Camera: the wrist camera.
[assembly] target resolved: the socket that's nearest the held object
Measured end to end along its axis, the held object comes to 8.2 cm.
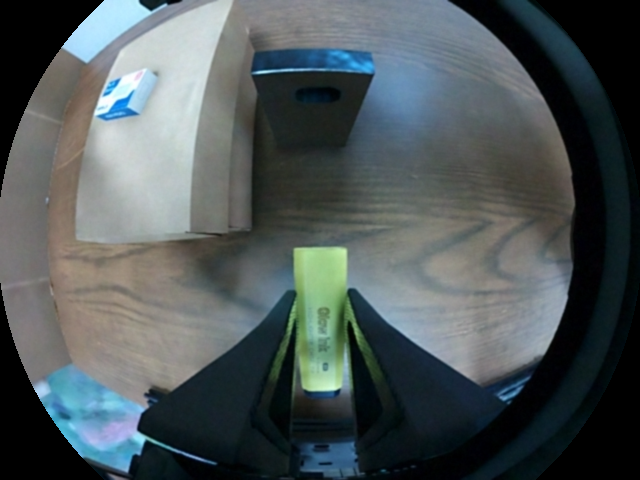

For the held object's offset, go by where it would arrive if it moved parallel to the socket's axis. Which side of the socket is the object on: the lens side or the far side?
the lens side
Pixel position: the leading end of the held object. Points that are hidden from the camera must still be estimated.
(320, 248)
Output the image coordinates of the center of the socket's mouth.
(318, 95)
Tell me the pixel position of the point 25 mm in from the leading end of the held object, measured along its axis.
(320, 301)
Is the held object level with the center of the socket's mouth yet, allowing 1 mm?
no
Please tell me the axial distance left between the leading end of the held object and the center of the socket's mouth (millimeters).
85.7 mm
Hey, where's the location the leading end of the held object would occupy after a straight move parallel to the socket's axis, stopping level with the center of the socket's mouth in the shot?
(317, 86)
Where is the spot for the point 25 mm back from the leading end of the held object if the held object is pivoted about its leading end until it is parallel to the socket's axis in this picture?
(321, 301)
